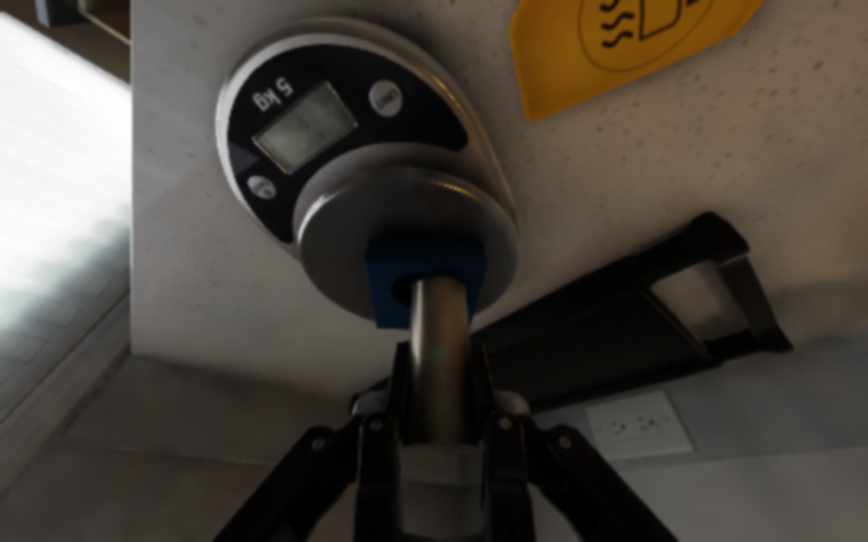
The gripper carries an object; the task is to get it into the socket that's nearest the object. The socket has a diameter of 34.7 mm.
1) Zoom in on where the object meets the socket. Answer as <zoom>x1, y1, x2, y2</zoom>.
<zoom>290, 230, 600, 540</zoom>
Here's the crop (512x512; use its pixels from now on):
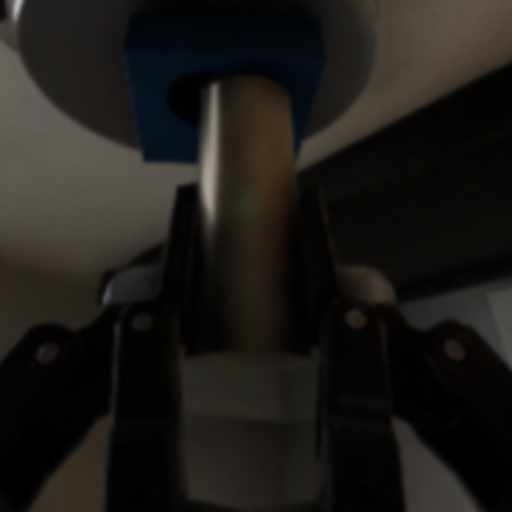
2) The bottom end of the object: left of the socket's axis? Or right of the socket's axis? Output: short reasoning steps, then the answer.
Leading end at [245, 98], socket at [212, 101]
Gap along the axis ≈ 1.5 mm
Pushed straight in, it lands at [245, 95]
Its miss has a component of 32.8 px right
Scale that way ≈ 2.7 px/mm
Offset = 32.8 / 2.7 = 12.1 mm
Final answer: right
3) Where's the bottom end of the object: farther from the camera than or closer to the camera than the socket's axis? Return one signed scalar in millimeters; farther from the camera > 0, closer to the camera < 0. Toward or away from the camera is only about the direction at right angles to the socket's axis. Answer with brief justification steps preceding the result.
Leading end at [245, 98], socket at [212, 101]
Gap along the axis ≈ 1.5 mm
Pushed straight in, it lands at [245, 95]
Its miss has a component of 7.5 px closer to the camera
Scale that way ≈ 1.69 px/mm
Offset = 7.5 / 1.69 = 4.4 mm
Final answer: -4.4
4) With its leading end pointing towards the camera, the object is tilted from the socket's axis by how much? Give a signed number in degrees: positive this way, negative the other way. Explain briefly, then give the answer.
If it were straight, the object would be seen about 51° from end-on
It's seen about 53° from end-on
Its rear end leans 53 - 51 = 2° farther from the camera, so its leading end points closer to the camera
Final answer: 2
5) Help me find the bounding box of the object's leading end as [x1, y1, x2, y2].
[201, 69, 290, 123]
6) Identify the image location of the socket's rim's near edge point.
[212, 70]
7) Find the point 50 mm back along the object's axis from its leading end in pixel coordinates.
[247, 236]
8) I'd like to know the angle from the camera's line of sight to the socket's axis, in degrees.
52°
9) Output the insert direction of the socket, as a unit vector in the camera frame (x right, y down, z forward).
[0.02, -0.74, 0.68]
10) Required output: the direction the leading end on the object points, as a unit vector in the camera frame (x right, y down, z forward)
[0.00, -0.76, 0.65]
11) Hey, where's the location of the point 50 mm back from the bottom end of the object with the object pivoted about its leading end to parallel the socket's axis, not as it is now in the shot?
[244, 233]
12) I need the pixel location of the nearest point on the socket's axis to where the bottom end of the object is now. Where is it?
[212, 105]
